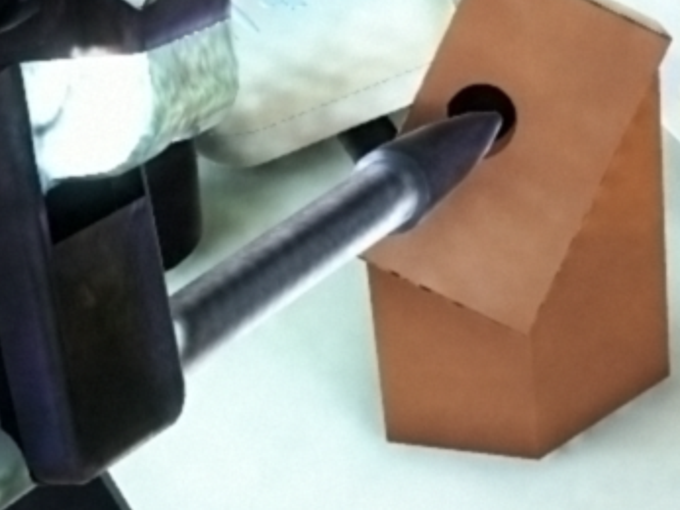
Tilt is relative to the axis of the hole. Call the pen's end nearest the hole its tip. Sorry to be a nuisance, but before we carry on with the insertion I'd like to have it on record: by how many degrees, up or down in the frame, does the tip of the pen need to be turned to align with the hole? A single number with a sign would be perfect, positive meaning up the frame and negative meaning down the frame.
-11°
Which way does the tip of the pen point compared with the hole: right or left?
Right
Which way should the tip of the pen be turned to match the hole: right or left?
Left
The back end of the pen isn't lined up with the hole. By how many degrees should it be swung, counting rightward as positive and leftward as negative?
+23°
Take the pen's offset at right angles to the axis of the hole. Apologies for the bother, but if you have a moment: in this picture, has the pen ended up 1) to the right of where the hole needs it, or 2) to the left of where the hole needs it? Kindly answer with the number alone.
1
